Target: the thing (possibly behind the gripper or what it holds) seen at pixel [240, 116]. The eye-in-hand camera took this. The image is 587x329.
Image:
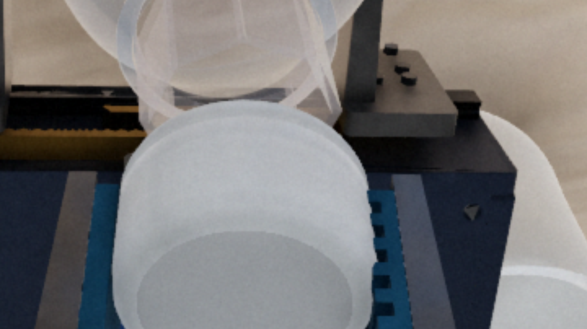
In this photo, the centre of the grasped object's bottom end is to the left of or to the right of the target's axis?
left
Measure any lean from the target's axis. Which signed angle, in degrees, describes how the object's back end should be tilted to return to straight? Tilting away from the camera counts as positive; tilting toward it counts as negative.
+2°
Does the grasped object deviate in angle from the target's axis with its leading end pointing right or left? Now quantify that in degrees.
5° right
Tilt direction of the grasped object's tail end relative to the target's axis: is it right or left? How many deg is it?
5° left
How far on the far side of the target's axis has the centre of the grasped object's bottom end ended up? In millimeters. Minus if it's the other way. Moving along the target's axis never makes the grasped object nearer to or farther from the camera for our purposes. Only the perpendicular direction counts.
5.8
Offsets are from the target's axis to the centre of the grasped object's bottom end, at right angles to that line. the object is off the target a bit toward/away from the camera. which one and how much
away, 5.8 mm
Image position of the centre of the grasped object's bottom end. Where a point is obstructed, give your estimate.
(244, 185)
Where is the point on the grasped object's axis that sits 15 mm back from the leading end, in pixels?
(244, 266)
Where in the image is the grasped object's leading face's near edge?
(230, 93)
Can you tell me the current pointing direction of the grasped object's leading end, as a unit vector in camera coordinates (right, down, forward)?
[0.02, -0.63, 0.77]
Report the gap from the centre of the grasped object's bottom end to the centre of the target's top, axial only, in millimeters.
7.4
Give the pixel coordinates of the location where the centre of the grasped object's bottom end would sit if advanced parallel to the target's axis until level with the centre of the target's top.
(238, 148)
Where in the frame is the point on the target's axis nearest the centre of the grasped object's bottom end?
(246, 152)
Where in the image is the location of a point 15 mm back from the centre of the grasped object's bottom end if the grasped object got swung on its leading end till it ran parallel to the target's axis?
(255, 267)
